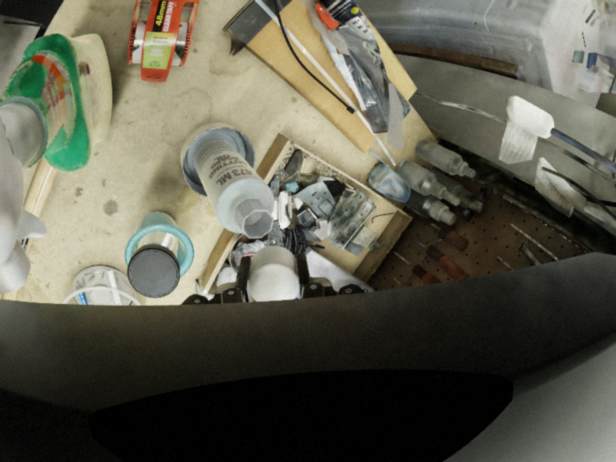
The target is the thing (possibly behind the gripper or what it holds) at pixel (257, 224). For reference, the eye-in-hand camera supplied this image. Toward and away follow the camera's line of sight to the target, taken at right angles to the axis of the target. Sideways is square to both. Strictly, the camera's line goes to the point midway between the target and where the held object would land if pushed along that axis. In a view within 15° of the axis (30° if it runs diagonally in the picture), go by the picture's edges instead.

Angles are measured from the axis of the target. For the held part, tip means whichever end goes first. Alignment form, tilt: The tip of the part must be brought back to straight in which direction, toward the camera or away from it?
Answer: The tip must be brought back 19° toward the camera.

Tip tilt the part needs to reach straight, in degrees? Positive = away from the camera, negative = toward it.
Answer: -19°

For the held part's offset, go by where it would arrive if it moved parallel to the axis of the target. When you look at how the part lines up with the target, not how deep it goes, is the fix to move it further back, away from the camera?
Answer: No

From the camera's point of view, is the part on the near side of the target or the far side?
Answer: The far side.

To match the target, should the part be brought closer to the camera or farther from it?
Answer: Closer

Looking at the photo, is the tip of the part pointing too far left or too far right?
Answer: It's pointing too far right.

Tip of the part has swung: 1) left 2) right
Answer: 2

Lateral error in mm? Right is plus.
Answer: -6.9 mm

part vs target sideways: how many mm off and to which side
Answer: 6.9 mm, left

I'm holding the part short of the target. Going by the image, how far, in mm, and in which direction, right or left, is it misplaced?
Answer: 6.9 mm, left
